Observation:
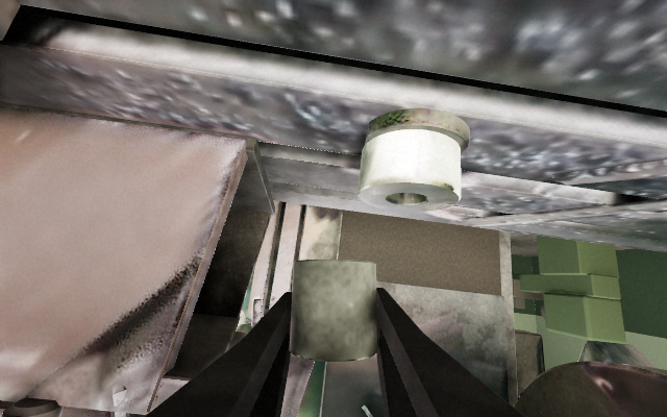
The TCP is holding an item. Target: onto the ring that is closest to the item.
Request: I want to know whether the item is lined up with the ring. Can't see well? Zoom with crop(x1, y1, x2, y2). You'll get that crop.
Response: crop(190, 30, 540, 380)
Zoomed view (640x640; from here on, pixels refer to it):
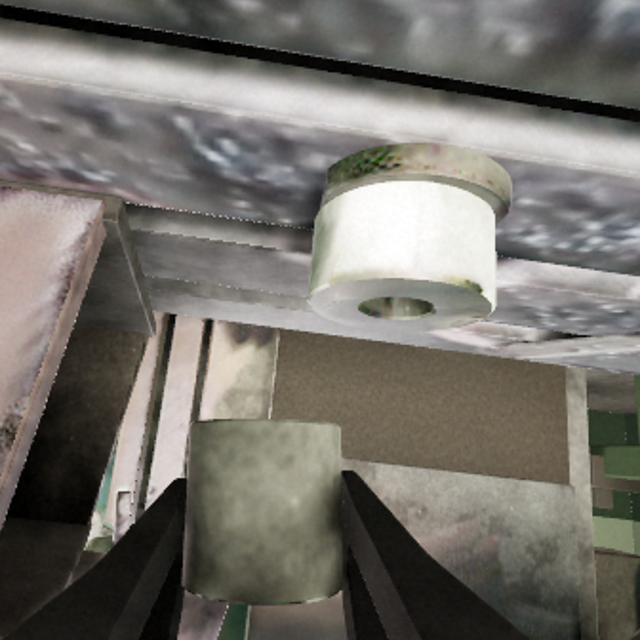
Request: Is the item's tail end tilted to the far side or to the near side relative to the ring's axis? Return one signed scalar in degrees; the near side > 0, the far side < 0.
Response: 0
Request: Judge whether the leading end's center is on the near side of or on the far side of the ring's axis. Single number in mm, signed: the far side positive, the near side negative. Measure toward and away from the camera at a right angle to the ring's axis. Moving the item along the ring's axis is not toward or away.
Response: 4.6
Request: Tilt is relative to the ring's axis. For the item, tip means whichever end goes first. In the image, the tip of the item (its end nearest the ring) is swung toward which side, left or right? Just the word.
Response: left
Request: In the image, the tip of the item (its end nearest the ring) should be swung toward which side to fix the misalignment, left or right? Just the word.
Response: right
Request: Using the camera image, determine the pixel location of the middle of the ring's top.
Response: x=396, y=309
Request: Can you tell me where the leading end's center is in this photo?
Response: x=265, y=424
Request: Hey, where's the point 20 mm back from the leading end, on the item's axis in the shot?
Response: x=263, y=518
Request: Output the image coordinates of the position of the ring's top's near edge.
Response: x=412, y=277
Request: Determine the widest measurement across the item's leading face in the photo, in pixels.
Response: 150
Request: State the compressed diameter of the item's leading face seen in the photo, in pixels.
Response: 11
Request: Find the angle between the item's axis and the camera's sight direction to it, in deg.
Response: 86
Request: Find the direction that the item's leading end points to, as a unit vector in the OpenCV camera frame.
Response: [0.02, -0.96, 0.26]
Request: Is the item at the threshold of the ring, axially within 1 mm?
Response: No
